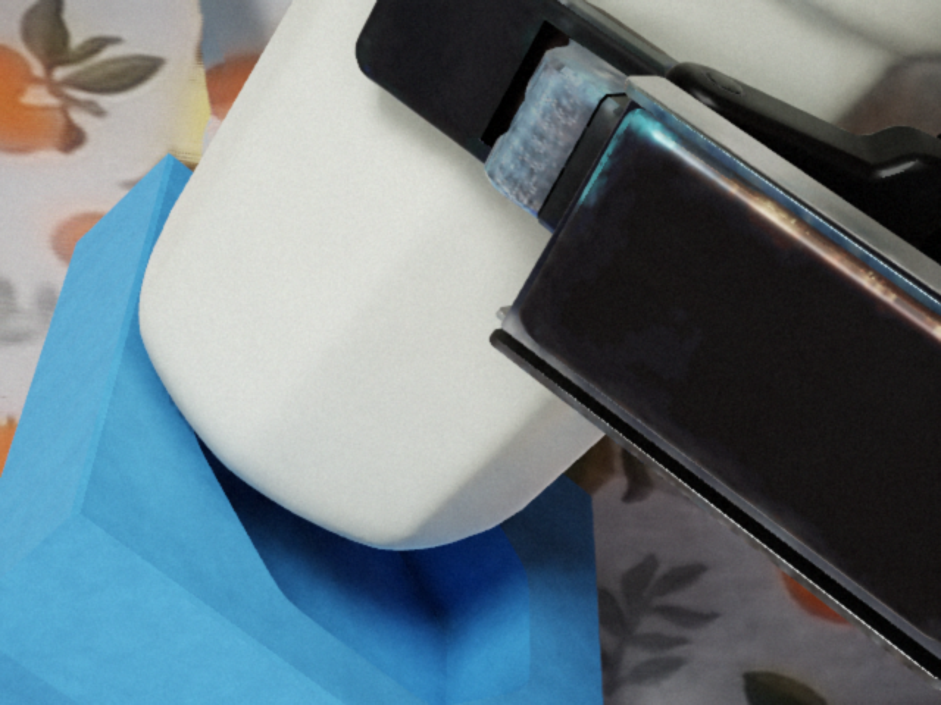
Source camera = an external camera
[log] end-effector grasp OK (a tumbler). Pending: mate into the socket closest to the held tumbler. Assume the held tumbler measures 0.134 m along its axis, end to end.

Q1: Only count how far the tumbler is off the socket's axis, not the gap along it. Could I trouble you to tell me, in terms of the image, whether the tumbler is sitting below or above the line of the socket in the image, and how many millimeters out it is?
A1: Above, 19.0 mm

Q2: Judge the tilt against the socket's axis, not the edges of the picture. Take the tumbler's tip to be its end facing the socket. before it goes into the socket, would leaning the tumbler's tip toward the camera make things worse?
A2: no

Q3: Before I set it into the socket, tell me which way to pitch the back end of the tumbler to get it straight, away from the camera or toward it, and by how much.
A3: Away from the camera by 8°

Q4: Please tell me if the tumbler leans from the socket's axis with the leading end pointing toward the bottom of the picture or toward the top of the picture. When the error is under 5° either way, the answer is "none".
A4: down

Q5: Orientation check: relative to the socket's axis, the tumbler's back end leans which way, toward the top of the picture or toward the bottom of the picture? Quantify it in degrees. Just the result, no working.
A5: 8° up
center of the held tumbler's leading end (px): [321, 388]
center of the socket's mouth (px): [371, 507]
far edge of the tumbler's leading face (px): [407, 315]
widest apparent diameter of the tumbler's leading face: 419 px
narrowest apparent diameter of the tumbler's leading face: 237 px
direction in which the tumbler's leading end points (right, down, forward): [-0.55, 0.65, 0.52]
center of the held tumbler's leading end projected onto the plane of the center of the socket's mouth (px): [295, 410]
